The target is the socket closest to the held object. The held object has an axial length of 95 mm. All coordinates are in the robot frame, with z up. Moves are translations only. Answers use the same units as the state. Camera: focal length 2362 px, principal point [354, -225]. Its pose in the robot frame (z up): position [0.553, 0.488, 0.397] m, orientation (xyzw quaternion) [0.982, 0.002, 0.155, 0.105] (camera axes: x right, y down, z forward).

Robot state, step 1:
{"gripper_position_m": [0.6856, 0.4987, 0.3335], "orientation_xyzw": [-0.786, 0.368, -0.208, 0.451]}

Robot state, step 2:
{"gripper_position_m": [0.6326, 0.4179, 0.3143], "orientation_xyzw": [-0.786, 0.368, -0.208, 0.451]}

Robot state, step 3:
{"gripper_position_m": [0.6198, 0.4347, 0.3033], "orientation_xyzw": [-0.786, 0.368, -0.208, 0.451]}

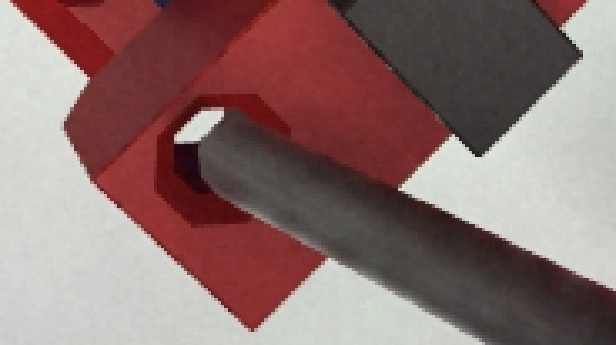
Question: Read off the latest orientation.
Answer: [-0.786, 0.368, -0.208, 0.451]
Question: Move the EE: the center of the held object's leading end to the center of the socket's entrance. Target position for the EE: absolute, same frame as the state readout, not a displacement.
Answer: [0.6214, 0.4326, 0.3015]
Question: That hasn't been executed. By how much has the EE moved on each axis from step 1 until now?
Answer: [-0.0658, -0.0640, -0.0302]
